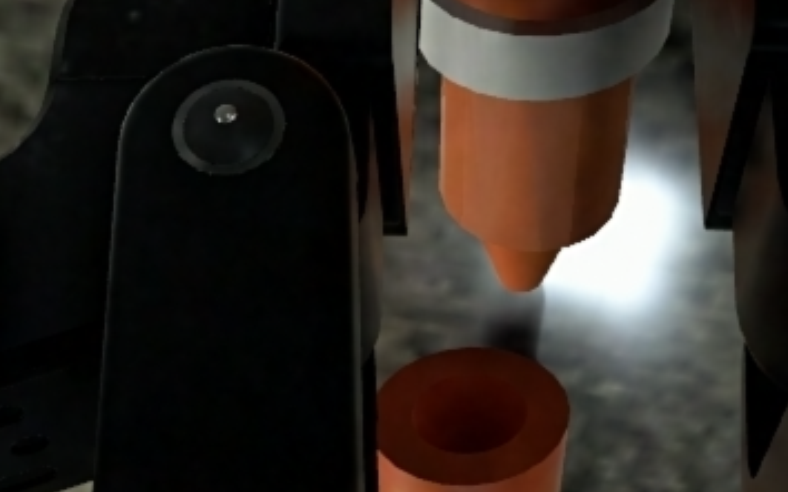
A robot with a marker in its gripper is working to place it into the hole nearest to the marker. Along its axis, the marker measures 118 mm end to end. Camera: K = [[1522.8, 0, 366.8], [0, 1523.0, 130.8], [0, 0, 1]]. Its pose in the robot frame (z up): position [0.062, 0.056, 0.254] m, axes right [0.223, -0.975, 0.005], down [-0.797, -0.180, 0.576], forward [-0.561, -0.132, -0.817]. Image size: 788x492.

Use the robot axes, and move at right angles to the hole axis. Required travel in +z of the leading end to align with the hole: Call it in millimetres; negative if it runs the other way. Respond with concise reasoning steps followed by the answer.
Move right ≈ -3.9 mm, along [0.22, -0.97, 0.12]
Move away from the camera ≈ -2.8 mm, along [0.02, -0.12, -0.99]
z: -3.9 × 0.12 + -2.8 × -0.99 = 2.3 mm
So: 2.3
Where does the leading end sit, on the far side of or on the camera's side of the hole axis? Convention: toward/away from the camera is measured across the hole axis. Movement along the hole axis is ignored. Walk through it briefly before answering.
Leading end at (521,276), hole at (469,413)
Gap along the axis ≈ 15.2 mm
Pushed straight in, it lands at (512,396)
Its miss has a component of 21.1 px away from the camera
Scale that way ≈ 7.46 px/mm
Offset = 21.1 / 7.46 = 2.8 mm
So: far side
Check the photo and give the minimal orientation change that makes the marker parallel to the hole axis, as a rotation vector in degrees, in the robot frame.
[-2, 8, -1]
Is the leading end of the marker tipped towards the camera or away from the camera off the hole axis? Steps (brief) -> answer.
Leading end at (521,276)
20 mm back along its center line: (534,114)
If it were straight, that would be at (536,93)
The difference has a component of 18.8 px towards the camera
At about 6.7 px/mm, that's 18.8 / 6.7 = 2.8 mm
Its tail end leans asin(2.8 / 20) = 8° that way, so its leading end points away from the camera
So: away
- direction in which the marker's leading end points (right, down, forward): [0.02, 0.73, 0.68]
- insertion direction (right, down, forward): [0.00, 0.82, 0.57]
